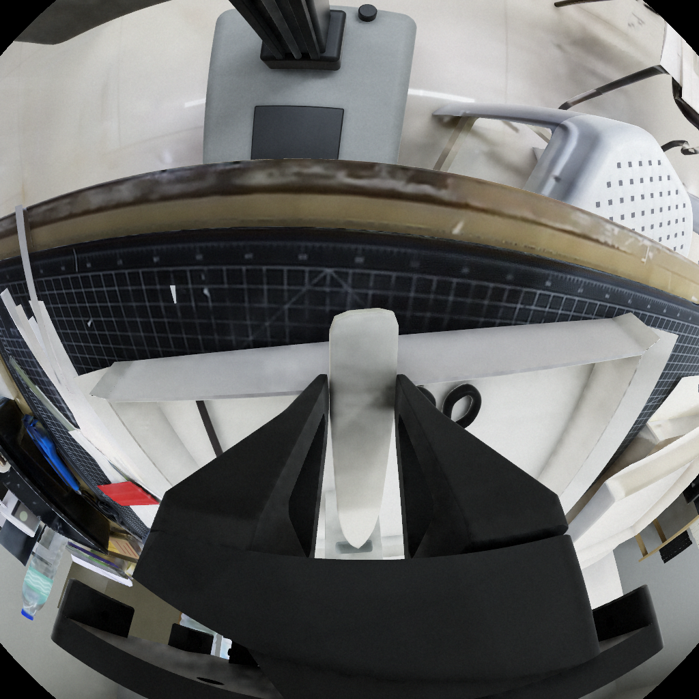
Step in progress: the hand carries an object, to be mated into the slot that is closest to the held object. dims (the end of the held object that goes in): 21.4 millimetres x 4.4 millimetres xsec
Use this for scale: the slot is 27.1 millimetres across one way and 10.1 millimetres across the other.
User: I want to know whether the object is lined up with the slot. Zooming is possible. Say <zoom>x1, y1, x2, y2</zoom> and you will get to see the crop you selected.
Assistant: <zoom>310, 490, 410, 590</zoom>
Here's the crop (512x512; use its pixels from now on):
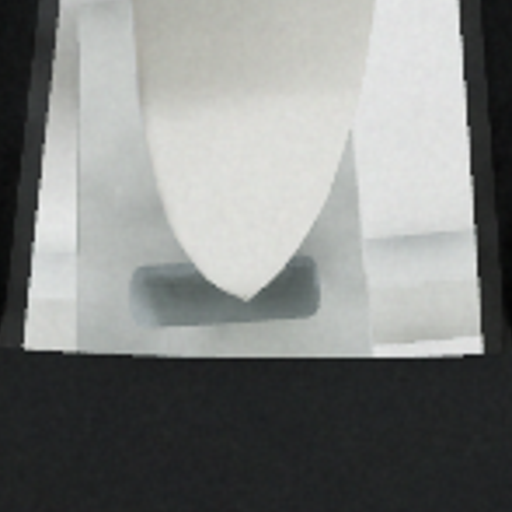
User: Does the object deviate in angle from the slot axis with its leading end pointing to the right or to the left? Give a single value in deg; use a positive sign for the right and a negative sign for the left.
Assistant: -6
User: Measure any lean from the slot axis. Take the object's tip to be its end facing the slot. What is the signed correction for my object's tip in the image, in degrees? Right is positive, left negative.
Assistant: 6°
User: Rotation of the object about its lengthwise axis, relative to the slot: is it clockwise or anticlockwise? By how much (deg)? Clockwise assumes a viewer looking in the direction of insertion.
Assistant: 9 degrees anticlockwise
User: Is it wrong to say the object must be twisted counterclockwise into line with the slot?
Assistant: Yes
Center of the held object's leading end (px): (243, 289)
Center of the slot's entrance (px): (224, 292)
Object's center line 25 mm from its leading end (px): (246, 224)
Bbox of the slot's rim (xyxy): [129, 255, 320, 328]
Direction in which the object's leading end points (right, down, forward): [0.00, 0.83, 0.55]
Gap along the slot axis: 0.02 cm
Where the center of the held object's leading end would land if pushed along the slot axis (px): (243, 289)
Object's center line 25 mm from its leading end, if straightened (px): (227, 228)
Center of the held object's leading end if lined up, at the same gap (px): (224, 291)
